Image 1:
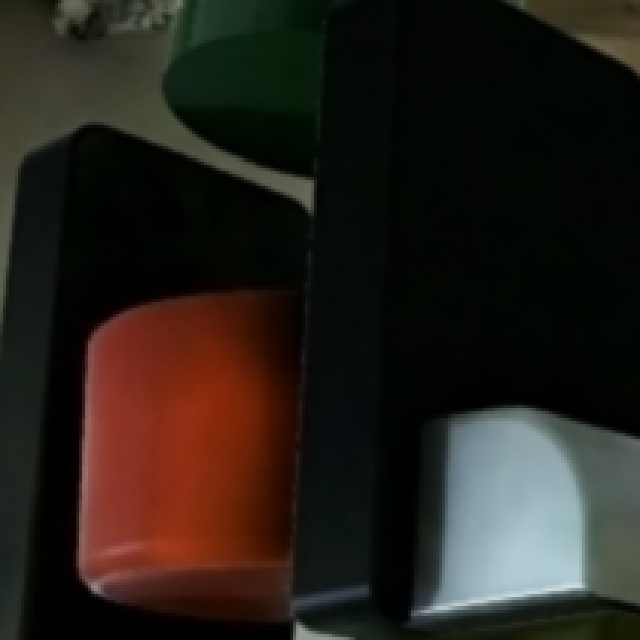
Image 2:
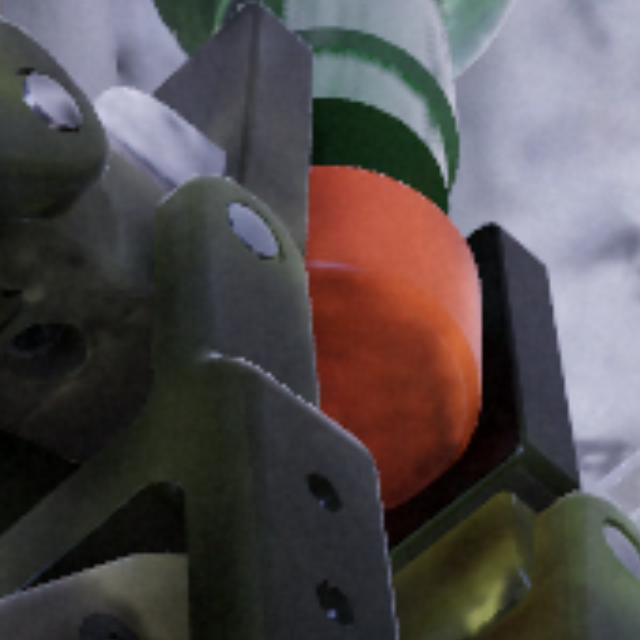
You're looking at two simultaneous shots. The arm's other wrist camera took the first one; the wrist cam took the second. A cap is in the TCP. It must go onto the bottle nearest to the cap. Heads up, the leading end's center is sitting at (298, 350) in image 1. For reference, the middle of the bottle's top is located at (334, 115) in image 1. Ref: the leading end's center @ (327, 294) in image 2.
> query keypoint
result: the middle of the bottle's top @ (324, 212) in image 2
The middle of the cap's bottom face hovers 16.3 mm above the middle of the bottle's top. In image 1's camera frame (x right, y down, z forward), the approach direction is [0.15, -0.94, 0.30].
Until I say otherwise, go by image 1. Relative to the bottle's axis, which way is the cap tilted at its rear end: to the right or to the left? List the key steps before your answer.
Leading end at (298, 350)
10 mm back along its center line: (294, 509)
If it were straight, that would be at (273, 506)
The difference has a component of 21.5 px to the right
At about 16.51 px/mm, that's 21.5 / 16.51 = 1.3 mm
Its rear end leans asin(1.3 / 10) = 7° that way, so its leading end points to the left
Final answer: Right

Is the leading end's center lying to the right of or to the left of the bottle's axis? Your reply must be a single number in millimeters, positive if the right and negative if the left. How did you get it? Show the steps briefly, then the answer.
Leading end at (298, 350), bottle at (334, 115)
Gap along the axis ≈ 16.3 mm
Pushed straight on, it lands at (335, 113)
Its miss has a component of 1.3 px to the right
Scale that way ≈ 15.45 px/mm
Offset = 1.3 / 15.45 = 0.1 mm
Final answer: 0.1

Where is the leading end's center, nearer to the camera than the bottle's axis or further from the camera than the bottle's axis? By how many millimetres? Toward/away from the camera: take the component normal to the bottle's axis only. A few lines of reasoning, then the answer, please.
Image 1: leading end at (298, 350), bottle at (334, 115)
Image 2: leading end at (327, 294), bottle at (324, 212)
Let g be the gap along the axis, d the offset away from image 1's camera, and s the offset to the right in image 1
s ≈ 0.1 mm
In image 1 it looks 14.7 mm out along the axis: 0.91 g + 0.42 d = 14.7
In image 2 it looks 0.4 mm across the axis (right is positive): -0.99 d - 0.1 s = 0.4
Solving: g = 16.3 mm, d = -0.4 mm
Final answer: Nearer, 0.4 mm

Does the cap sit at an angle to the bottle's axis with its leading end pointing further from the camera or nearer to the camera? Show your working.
If it were straight, the cap would be seen about 72° from end-on
It's seen about 74° from end-on
Its rear end leans 74 - 72 = 2° further from the camera, so its leading end points nearer to the camera
Final answer: Nearer
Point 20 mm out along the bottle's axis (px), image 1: (287, 408)
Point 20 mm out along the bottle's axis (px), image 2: (322, 312)
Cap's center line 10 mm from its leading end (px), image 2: (320, 363)
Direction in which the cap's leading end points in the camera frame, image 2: [0.09, -0.54, 0.84]
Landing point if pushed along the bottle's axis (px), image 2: (328, 214)
